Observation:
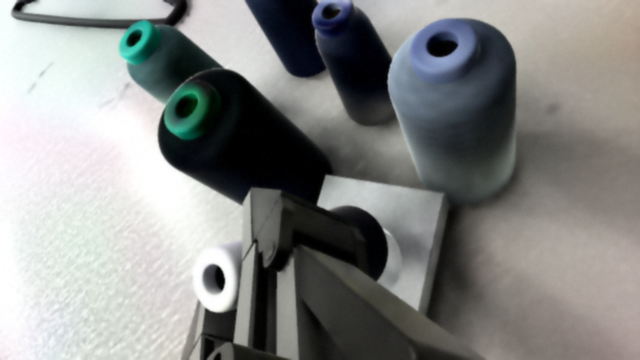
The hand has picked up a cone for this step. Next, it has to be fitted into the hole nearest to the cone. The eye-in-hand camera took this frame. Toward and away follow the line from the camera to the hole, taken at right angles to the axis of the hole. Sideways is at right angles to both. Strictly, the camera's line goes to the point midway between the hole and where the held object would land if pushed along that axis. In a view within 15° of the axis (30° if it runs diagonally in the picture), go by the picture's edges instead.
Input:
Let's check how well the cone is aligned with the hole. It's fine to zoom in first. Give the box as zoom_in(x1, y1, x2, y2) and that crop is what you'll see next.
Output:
zoom_in(150, 30, 470, 350)
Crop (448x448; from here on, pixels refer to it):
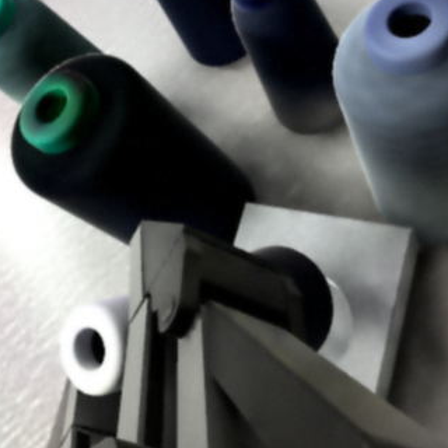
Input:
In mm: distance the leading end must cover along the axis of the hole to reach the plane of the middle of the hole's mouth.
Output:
24.2 mm
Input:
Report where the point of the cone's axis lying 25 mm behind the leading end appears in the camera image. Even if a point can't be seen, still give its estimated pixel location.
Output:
[244, 313]
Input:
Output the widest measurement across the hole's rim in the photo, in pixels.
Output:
112
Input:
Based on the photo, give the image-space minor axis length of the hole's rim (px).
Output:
105
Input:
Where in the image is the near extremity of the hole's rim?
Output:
[346, 350]
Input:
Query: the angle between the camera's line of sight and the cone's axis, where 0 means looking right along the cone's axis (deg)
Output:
27
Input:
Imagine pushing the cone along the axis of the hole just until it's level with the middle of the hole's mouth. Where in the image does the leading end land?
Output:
[299, 316]
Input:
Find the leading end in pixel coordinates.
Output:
[279, 304]
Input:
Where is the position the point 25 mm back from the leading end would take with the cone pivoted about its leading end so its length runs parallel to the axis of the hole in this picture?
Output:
[253, 290]
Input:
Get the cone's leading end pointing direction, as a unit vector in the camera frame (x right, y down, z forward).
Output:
[0.52, 0.05, 0.86]
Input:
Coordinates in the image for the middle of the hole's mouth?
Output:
[297, 323]
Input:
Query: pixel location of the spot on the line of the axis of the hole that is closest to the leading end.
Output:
[276, 313]
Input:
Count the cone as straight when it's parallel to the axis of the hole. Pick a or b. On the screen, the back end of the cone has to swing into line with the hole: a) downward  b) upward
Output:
b
